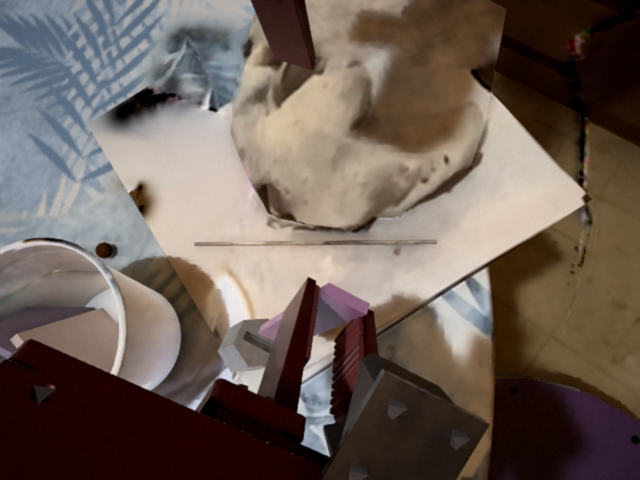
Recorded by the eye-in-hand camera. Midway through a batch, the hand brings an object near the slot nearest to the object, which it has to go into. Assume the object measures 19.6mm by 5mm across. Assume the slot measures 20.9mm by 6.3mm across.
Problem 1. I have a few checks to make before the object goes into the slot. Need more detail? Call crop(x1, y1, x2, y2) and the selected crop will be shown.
crop(200, 280, 300, 380)
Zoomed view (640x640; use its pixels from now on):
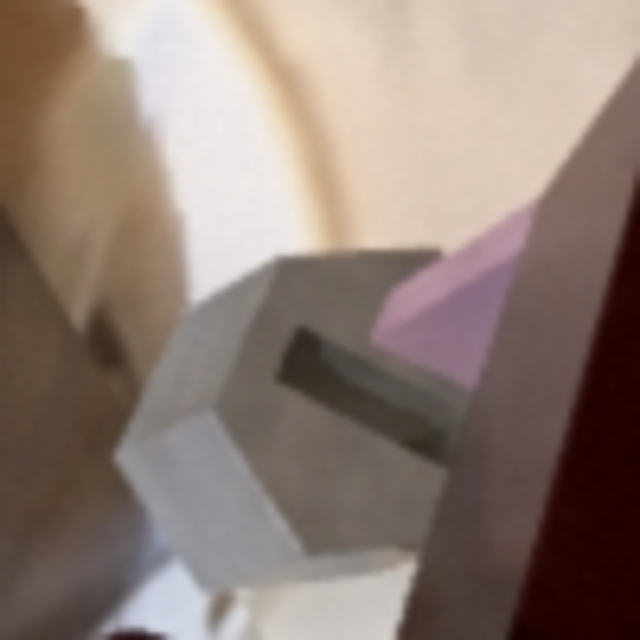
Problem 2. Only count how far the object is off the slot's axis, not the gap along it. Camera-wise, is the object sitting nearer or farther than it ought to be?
nearer
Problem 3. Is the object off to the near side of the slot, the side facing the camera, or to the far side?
near
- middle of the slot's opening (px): (375, 397)
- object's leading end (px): (474, 361)
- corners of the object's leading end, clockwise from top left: (390, 291), (576, 379), (557, 429), (369, 341)
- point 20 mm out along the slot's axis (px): (447, 366)
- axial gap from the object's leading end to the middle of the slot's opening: 31 mm
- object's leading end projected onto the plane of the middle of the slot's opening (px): (359, 410)
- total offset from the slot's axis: 2 mm
